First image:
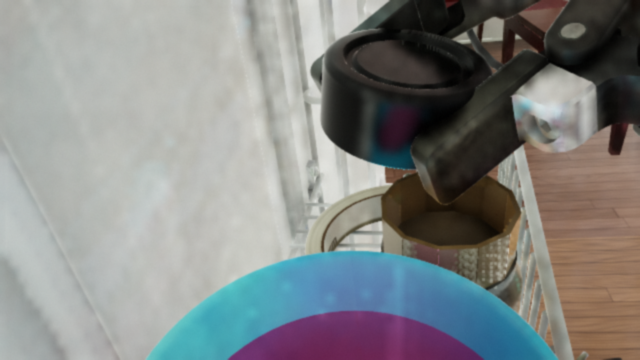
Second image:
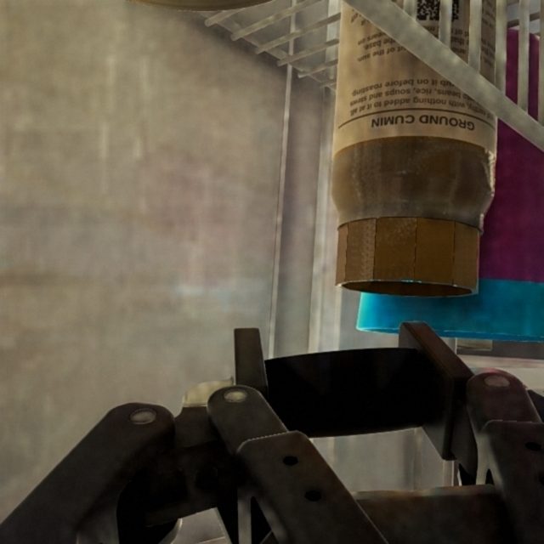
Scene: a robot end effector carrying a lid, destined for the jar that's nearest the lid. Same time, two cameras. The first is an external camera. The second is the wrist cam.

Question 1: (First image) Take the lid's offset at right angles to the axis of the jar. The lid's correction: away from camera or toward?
Toward the camera.
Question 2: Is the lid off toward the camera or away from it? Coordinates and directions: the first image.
away
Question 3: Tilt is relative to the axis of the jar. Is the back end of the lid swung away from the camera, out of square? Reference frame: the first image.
No
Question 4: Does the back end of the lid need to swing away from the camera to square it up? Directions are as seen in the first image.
Yes
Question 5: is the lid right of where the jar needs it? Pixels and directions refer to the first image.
no
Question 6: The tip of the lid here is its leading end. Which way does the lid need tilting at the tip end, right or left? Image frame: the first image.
Right
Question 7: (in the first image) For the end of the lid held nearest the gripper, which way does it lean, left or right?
right
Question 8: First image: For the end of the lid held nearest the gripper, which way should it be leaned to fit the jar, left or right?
left
